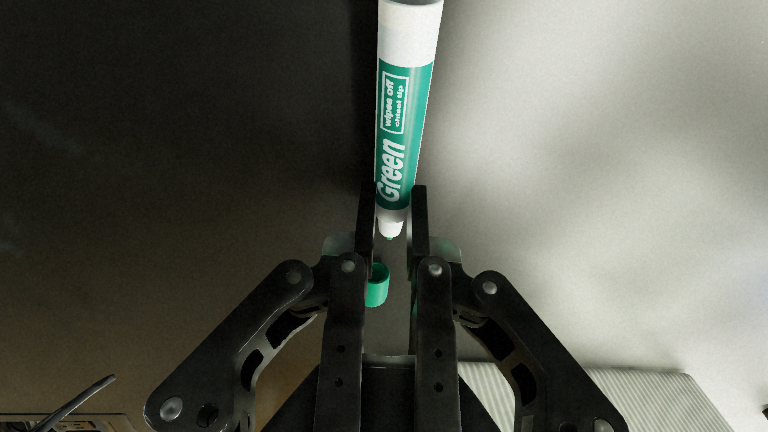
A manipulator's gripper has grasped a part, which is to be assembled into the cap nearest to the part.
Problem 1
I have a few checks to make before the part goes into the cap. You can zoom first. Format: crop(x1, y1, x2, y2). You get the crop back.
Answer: crop(300, 170, 460, 330)
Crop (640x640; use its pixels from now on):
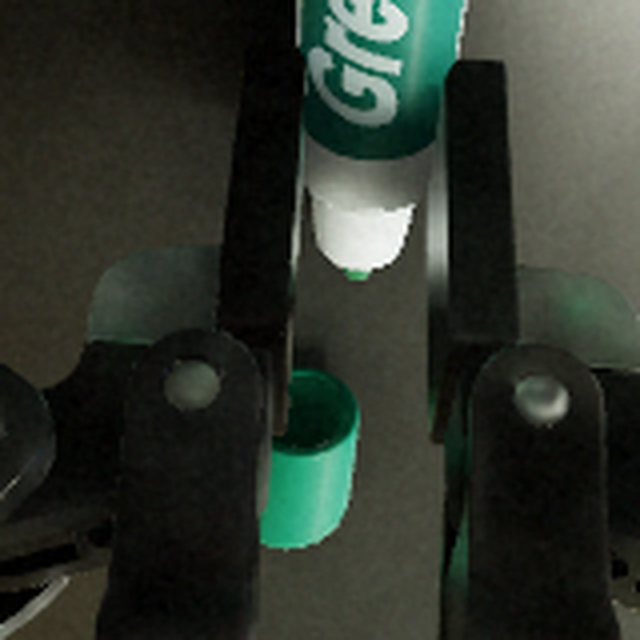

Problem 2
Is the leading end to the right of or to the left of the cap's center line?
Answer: Right

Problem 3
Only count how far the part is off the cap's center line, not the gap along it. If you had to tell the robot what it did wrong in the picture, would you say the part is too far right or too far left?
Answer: I'd say it's too far right.

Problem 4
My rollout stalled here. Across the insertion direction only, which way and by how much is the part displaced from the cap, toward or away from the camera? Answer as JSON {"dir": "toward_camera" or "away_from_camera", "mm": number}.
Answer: {"dir": "away_from_camera", "mm": 3}

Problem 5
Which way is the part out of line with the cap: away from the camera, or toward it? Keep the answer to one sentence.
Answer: It is out of line away from the camera.

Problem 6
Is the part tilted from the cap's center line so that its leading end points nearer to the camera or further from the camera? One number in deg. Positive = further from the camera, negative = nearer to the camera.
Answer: +4

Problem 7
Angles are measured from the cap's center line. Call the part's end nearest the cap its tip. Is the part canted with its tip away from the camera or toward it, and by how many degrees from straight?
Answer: Tip away from the camera, 4°
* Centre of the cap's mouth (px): (301, 409)
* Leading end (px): (356, 271)
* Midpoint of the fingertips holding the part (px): (370, 106)
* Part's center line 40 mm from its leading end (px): (376, 43)
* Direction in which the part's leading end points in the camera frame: [-0.05, 0.67, 0.74]
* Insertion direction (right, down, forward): [-0.06, 0.71, 0.70]
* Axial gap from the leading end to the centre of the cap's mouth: 27 mm
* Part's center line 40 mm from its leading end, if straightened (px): (382, 28)
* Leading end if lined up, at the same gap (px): (310, 285)
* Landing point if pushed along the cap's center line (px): (342, 396)
